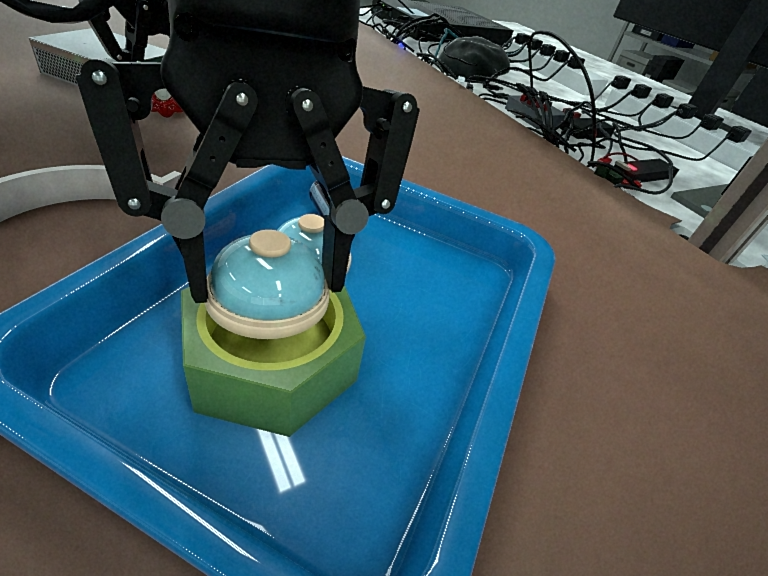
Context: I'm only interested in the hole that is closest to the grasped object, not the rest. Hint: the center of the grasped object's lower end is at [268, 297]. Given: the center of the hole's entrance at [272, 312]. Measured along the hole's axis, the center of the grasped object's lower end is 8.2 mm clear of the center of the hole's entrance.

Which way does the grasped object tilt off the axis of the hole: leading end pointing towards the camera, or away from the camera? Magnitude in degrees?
3 deg towards
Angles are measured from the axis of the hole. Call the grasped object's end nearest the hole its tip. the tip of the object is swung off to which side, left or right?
left
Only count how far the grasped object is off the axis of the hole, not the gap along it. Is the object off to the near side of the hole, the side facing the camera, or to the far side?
far
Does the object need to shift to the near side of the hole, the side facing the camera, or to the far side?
near
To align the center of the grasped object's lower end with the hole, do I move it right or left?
Right
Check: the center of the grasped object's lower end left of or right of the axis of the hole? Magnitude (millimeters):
2.3 mm left
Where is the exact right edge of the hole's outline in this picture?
[335, 311]
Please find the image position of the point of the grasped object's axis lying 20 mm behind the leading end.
[269, 269]
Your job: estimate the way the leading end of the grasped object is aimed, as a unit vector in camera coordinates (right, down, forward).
[-0.19, 0.78, 0.60]
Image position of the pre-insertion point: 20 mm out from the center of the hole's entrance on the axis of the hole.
[272, 287]
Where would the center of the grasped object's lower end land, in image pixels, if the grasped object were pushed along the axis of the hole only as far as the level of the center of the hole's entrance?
[268, 308]
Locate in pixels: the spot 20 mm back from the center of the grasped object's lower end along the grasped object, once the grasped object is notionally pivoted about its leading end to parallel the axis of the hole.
[268, 270]
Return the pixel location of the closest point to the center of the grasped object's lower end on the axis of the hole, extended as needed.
[272, 302]
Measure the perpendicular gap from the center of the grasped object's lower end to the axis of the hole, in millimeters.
4.4
